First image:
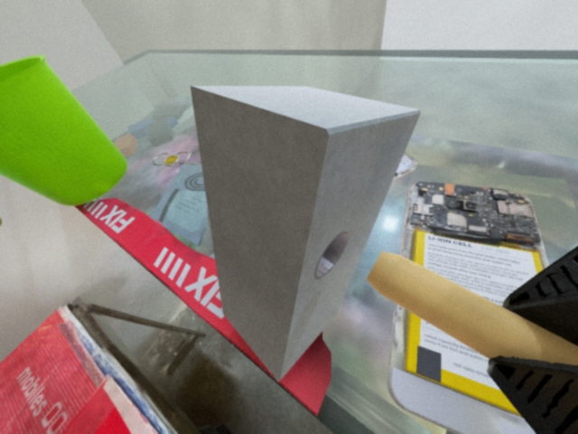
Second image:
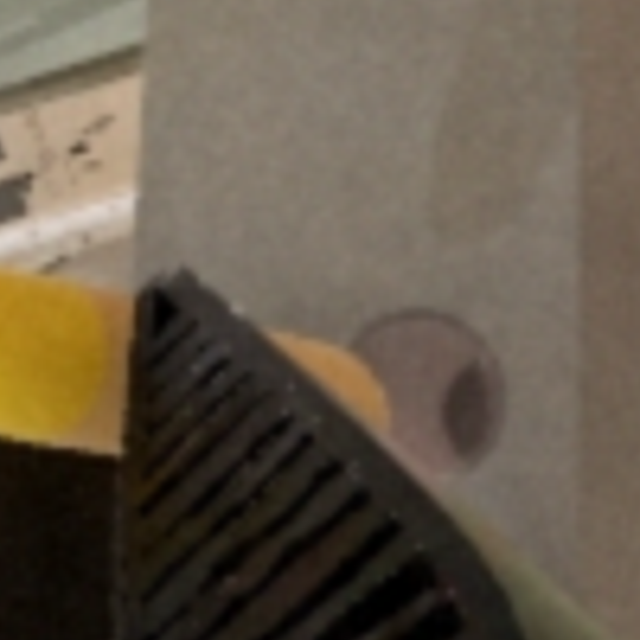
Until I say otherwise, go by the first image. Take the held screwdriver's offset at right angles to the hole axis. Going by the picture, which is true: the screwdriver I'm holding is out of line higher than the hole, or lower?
higher
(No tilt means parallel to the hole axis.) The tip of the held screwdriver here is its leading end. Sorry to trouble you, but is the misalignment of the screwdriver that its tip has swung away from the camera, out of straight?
No
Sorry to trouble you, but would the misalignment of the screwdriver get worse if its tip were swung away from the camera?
No
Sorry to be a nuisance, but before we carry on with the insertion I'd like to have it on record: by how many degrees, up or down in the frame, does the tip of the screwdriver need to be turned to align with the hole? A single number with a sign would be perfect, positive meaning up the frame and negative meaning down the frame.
+4°
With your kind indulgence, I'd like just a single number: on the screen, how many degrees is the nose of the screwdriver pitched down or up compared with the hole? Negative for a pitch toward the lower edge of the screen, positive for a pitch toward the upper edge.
-4°
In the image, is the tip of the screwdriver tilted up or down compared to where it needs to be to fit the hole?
down
